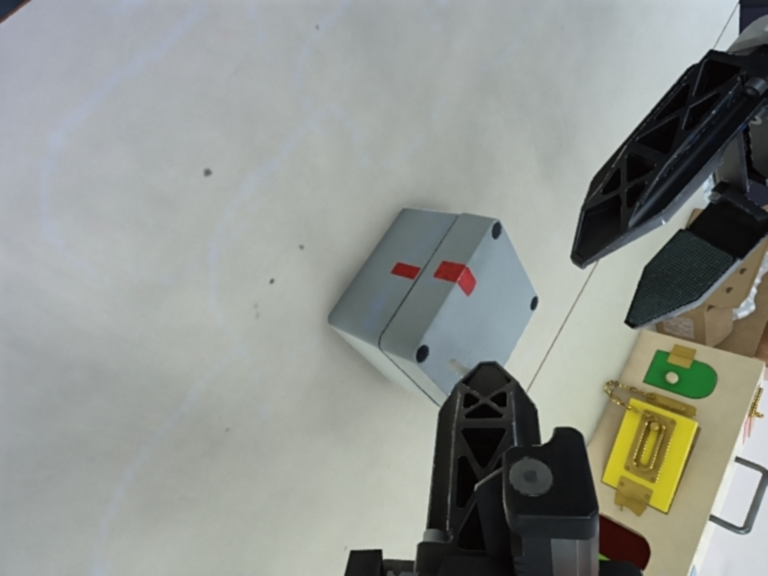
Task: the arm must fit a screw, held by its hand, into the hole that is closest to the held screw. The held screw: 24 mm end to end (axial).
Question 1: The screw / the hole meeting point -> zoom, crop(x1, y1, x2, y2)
crop(350, 290, 470, 410)
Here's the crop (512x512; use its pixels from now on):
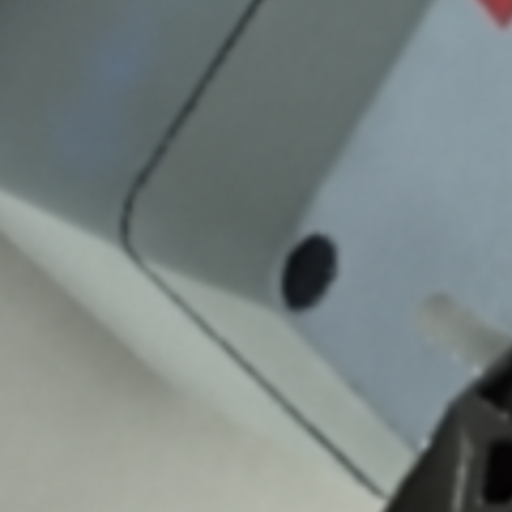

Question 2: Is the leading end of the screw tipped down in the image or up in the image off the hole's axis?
Up

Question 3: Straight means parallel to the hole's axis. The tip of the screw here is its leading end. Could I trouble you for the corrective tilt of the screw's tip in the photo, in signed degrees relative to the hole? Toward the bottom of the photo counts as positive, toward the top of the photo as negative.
+8°

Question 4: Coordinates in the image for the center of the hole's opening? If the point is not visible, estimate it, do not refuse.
(310, 272)

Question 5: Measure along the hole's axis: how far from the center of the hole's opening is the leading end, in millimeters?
20.5 mm

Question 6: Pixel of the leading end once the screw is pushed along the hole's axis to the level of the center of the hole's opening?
(259, 240)

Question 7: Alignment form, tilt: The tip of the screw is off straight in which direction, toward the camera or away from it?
The tip is off straight by 8° away from the camera.

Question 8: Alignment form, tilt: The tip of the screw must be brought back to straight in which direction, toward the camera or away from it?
The tip must be brought back 8° toward the camera.

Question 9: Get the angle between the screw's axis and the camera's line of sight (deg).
50 deg

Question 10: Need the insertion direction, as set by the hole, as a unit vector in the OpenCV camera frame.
[-0.70, -0.22, 0.68]

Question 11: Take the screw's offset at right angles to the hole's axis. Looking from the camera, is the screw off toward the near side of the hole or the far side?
Near side

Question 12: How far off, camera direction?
9.6 mm too close to the camera.

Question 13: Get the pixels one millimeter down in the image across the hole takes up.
10.2

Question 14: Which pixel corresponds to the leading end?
(429, 311)
